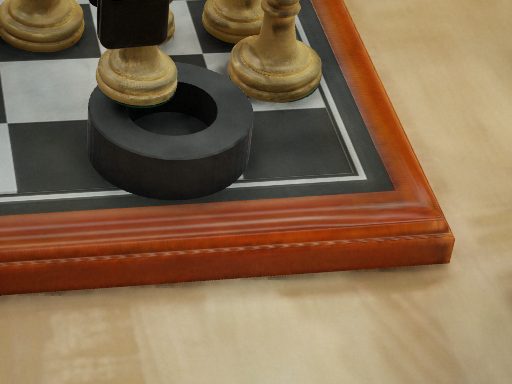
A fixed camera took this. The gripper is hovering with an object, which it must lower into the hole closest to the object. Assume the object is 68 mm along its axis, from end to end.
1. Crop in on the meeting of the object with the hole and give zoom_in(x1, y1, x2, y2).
zoom_in(30, 0, 270, 240)
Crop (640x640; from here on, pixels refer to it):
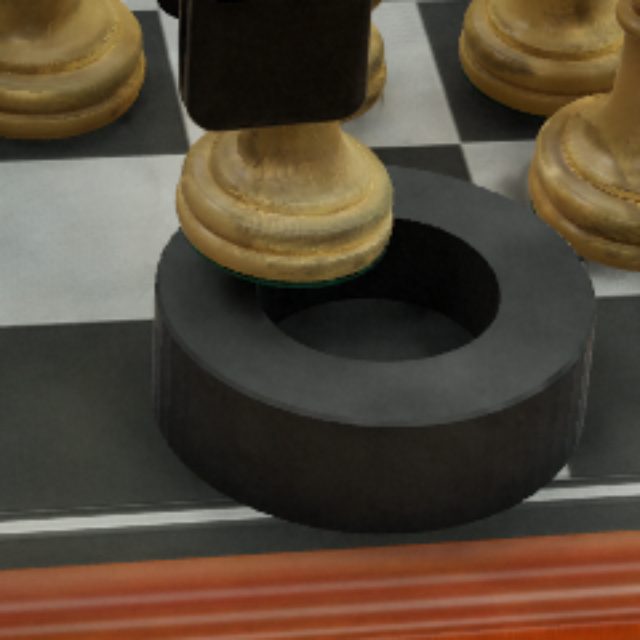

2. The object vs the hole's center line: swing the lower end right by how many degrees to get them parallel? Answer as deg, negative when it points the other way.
2.9

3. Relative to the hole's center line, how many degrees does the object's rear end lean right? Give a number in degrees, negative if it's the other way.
2.9

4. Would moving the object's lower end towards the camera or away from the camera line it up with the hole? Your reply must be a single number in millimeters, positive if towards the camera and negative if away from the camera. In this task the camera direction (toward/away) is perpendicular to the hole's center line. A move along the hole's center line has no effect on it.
1.9

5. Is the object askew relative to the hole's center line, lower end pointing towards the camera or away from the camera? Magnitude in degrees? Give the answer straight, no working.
Away, 0.2°
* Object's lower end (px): [283, 222]
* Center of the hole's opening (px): [377, 287]
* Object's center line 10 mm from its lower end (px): [290, 160]
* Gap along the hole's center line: 8.0 mm
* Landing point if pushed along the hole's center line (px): [280, 272]
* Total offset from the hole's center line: 13.0 mm
